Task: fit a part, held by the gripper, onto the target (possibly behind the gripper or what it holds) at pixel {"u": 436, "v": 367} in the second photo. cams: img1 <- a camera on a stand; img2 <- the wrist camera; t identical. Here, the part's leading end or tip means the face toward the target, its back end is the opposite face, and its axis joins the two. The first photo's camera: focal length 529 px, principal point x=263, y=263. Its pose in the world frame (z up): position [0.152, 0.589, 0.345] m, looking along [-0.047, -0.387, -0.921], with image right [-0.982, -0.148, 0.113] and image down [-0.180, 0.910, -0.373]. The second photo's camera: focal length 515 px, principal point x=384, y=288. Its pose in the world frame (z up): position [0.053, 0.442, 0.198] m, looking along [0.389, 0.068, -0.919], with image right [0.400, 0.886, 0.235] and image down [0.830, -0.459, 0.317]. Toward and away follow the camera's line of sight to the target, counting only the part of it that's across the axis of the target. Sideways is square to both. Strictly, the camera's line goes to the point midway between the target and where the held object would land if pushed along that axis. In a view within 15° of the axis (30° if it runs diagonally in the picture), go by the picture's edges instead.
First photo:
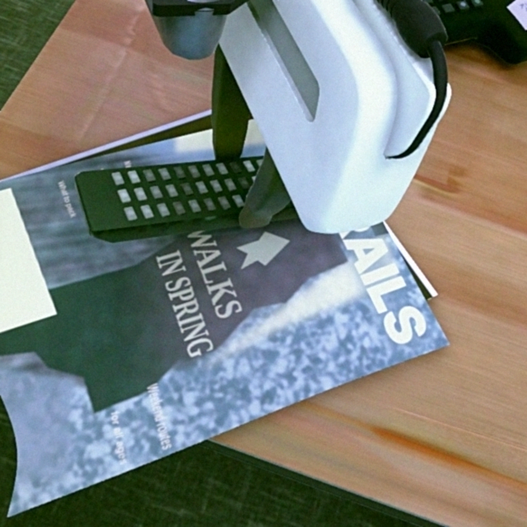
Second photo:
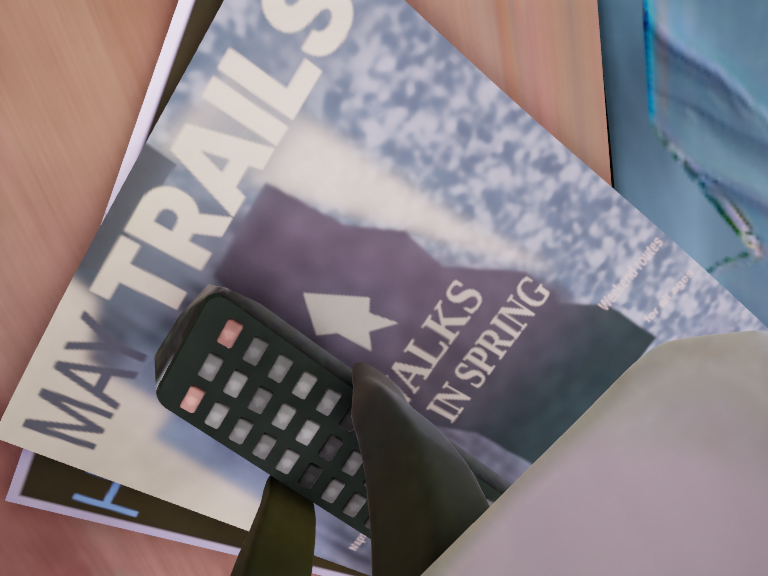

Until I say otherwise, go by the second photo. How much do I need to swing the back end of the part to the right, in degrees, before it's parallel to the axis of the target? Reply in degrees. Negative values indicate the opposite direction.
12
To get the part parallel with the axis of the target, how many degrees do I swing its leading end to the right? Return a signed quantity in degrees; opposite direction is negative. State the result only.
-12
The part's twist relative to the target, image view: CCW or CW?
CW
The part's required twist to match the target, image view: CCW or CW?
CCW
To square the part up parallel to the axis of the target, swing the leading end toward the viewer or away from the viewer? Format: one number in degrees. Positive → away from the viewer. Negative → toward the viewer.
-8
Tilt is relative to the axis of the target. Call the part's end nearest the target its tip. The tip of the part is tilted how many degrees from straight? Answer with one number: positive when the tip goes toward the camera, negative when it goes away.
-8°
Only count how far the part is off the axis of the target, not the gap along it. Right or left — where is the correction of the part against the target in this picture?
Right
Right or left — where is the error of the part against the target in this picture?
Left
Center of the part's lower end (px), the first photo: x=212, y=204
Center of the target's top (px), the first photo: x=198, y=270
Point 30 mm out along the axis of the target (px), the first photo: x=198, y=253
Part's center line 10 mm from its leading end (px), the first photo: x=215, y=194
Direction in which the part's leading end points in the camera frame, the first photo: [-0.28, 0.52, 0.81]
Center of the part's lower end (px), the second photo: x=374, y=444
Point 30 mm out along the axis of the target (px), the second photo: x=463, y=404
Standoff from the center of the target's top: 28.0 mm
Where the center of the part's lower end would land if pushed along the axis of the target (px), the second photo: x=360, y=405
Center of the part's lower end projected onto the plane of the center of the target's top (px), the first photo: x=211, y=223
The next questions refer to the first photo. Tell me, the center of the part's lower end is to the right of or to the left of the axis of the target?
Right
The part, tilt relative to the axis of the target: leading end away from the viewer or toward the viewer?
Toward
